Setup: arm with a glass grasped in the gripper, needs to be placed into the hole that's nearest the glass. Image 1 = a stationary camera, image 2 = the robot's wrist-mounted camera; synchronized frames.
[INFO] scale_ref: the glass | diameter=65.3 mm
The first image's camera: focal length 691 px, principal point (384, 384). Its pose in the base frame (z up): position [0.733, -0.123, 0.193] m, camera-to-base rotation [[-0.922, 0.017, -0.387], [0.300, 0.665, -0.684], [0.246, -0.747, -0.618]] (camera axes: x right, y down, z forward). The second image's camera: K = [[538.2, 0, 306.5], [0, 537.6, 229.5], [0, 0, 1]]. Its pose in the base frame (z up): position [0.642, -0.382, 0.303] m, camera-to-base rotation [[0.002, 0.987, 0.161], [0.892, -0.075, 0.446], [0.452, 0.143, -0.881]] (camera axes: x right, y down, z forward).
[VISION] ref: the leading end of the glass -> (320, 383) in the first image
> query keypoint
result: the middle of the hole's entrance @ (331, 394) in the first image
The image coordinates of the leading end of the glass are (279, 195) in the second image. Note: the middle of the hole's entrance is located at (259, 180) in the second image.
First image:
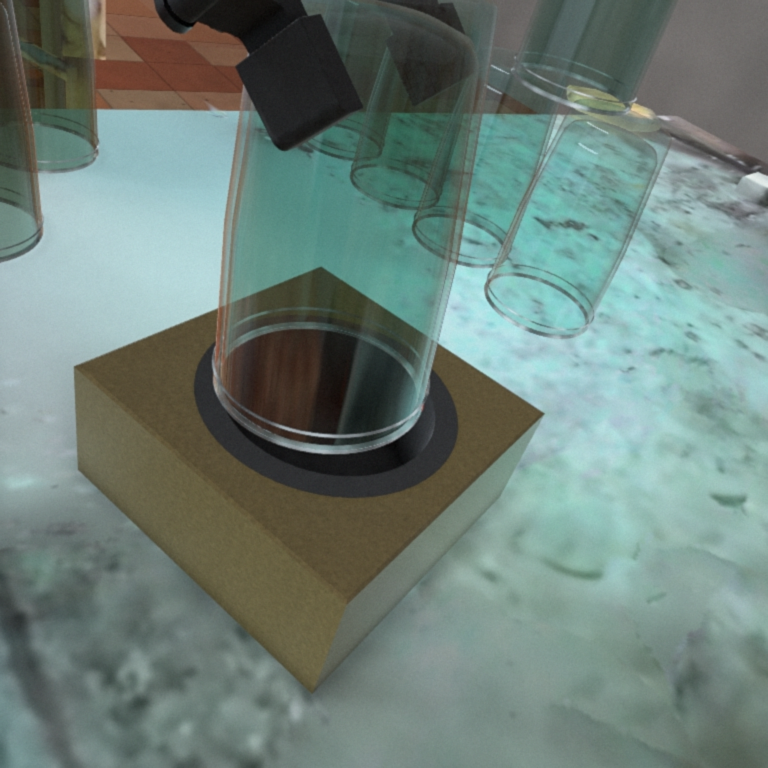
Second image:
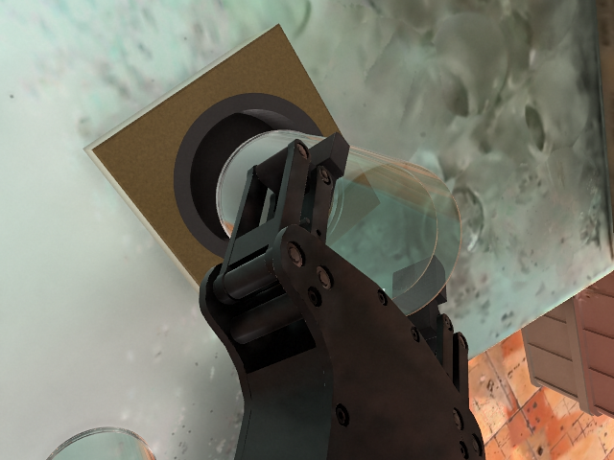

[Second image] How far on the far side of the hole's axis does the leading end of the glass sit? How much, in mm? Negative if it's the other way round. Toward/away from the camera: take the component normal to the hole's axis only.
7.8

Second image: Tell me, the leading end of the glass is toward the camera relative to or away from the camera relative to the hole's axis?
Away

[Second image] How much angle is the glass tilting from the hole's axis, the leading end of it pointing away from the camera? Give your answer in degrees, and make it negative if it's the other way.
4

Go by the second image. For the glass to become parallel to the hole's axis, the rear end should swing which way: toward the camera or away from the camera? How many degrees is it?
4° away

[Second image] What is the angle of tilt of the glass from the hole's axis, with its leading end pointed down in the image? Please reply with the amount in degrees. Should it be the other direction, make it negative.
-4

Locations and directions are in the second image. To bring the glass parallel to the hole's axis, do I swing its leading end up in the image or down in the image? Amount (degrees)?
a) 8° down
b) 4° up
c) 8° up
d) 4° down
d

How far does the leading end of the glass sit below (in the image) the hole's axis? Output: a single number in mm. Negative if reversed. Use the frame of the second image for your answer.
5.7

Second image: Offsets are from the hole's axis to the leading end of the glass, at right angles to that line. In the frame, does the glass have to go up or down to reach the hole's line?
It has to go up in the frame.
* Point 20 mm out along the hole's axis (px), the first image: (344, 346)
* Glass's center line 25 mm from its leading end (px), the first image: (331, 313)
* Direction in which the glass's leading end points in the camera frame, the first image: [-0.18, 0.79, 0.58]
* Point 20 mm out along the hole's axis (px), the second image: (274, 183)
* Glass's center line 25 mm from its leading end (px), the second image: (297, 203)
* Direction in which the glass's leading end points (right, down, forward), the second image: [-0.38, -0.20, 0.90]
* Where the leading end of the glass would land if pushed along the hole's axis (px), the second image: (270, 194)
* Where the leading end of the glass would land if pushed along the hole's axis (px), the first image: (314, 408)

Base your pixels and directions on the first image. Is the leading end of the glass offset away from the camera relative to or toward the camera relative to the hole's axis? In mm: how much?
8.7 mm toward
